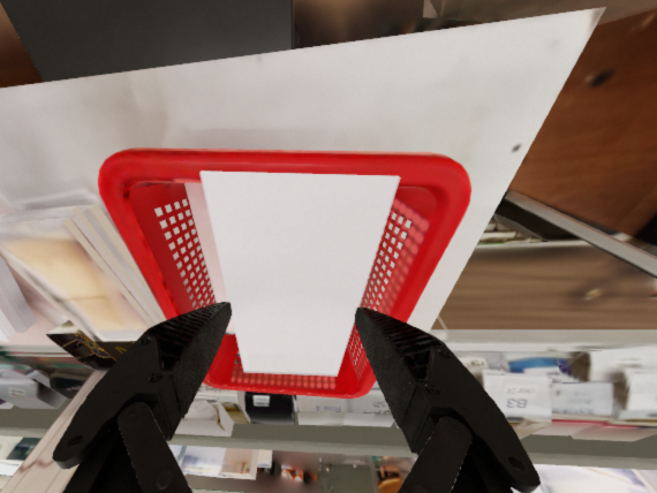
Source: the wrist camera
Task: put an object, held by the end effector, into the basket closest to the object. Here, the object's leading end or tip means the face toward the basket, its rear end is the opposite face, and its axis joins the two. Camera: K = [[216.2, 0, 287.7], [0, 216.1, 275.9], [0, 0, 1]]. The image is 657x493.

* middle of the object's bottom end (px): (293, 308)
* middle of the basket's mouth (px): (279, 327)
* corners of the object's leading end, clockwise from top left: (200, 170), (399, 176), (336, 374), (244, 370)
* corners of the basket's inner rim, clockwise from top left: (107, 179), (453, 185), (356, 393), (209, 384)
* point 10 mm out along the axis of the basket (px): (278, 338)
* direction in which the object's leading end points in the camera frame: [0.03, -0.62, 0.78]
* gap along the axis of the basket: 4.4 mm
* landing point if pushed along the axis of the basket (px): (293, 304)
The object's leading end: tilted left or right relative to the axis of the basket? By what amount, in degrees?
left, 1°
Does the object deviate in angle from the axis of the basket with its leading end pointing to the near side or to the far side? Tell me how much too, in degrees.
far side, 1°
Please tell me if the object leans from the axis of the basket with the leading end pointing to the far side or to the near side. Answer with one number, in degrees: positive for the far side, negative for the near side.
1
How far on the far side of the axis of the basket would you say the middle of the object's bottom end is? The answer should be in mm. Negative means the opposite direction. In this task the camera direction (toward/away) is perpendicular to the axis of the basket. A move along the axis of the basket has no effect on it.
-28.0
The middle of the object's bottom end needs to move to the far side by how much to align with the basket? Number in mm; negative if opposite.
28.0
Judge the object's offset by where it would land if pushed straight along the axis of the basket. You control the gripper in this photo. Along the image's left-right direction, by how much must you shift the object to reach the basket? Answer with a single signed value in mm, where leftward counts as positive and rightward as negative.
+8.9 mm
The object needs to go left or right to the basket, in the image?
Left
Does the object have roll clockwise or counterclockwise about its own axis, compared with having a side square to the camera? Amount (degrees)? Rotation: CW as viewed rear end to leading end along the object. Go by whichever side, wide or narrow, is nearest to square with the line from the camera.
clockwise, 1°
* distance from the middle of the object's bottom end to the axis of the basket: 29.4 mm
